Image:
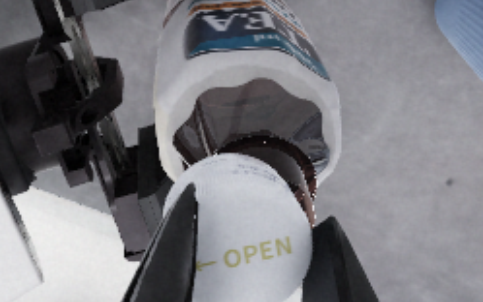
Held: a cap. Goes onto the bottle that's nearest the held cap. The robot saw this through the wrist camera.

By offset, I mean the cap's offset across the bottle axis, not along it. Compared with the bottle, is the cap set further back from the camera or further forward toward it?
Further forward

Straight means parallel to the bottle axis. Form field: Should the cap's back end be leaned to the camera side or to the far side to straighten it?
The back end should be leaned 9° to the far side.

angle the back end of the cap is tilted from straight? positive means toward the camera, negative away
+9°

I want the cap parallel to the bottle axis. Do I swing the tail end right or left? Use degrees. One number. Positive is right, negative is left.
-8

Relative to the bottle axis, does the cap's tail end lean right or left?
Right

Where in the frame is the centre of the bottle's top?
(265, 220)

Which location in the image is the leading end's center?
(228, 215)

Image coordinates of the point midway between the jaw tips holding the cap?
(244, 213)

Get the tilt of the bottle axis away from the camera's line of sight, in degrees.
40

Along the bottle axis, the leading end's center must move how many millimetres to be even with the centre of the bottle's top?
7.0 mm

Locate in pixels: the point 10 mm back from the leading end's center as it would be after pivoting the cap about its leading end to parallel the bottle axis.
(231, 247)

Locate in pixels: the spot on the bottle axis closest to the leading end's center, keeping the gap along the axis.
(269, 240)

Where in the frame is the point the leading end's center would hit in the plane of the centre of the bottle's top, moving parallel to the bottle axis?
(225, 196)
